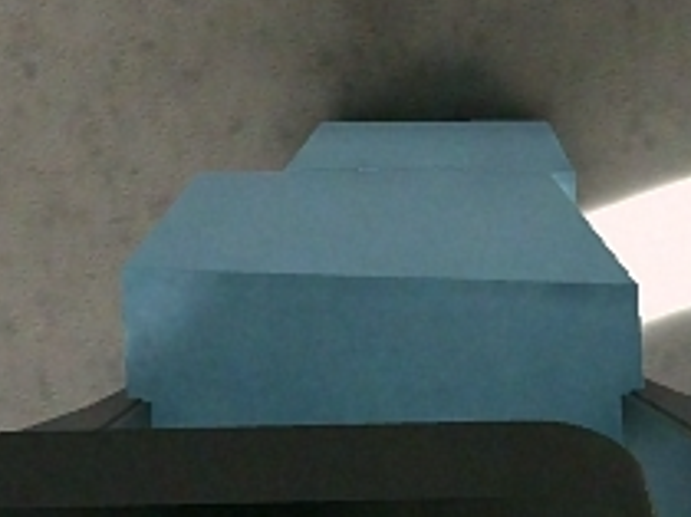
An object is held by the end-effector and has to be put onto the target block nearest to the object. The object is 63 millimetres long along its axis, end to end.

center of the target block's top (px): x=432, y=330
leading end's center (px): x=376, y=344
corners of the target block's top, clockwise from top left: x=282, y=167, x=576, y=165, x=589, y=500, x=290, y=493
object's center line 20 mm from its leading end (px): x=377, y=391
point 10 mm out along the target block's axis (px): x=431, y=349
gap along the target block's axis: 32.2 mm
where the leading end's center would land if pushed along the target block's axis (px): x=388, y=283

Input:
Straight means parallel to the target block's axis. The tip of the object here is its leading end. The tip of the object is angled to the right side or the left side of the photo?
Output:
It is angled to the left side.

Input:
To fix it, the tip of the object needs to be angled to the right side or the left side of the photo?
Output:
It needs to be angled to the right side.

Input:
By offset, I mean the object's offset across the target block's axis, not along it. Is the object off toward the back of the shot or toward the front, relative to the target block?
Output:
Toward the front

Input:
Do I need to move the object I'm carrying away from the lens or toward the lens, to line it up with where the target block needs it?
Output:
I need to move it away from the lens.
